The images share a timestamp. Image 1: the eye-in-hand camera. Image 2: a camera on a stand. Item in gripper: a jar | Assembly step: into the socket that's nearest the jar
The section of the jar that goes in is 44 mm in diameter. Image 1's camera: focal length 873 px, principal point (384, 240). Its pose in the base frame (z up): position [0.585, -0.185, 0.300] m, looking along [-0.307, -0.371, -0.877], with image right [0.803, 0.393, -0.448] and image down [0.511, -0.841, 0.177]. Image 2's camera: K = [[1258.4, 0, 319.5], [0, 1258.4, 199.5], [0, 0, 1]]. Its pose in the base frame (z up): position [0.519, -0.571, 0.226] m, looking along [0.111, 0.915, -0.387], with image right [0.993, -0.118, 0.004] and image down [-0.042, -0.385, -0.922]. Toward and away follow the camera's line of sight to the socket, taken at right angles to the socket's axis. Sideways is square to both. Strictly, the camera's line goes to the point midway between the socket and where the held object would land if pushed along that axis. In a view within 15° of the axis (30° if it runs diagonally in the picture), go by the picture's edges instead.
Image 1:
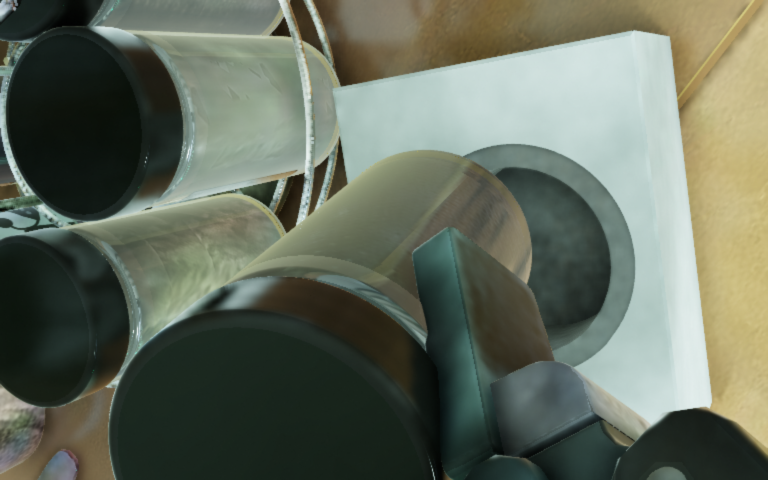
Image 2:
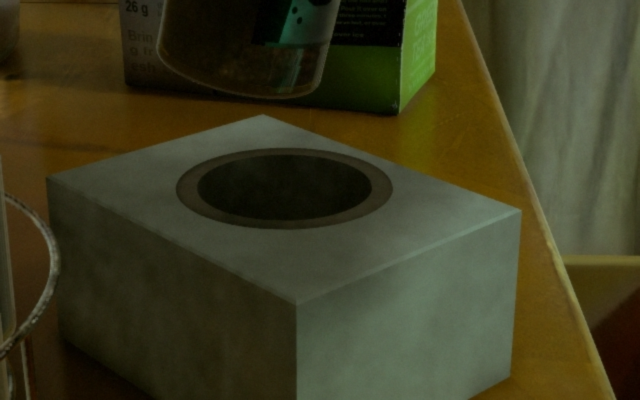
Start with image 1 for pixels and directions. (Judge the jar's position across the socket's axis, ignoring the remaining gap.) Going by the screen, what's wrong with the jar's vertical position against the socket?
It's high

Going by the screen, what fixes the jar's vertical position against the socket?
Bring it lower

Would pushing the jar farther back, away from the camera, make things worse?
Yes

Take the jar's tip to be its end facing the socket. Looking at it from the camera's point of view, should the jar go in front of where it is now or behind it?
front

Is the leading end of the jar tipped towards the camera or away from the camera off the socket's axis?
away

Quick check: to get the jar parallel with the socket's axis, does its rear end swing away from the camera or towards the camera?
away

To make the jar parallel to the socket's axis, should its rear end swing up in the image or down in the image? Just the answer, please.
up

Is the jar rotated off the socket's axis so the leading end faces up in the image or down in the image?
up
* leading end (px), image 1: (432, 246)
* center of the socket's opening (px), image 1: (514, 262)
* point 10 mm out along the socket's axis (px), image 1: (501, 271)
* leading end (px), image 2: (237, 69)
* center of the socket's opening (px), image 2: (284, 185)
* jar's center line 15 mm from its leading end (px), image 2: (248, 15)
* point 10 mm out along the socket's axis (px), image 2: (284, 150)
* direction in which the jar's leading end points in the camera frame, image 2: [-0.22, 0.90, 0.39]
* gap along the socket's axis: 32 mm
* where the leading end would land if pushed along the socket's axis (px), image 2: (239, 181)
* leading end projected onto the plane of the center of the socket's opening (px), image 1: (482, 222)

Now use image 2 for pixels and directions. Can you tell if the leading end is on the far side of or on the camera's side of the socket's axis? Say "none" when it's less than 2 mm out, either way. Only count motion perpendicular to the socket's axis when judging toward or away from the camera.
far side

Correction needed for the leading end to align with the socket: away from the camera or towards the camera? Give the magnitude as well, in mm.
towards, 4 mm

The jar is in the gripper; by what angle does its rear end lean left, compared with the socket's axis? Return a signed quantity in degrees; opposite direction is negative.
-12.6

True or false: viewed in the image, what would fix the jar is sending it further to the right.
True

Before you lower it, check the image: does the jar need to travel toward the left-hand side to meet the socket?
No
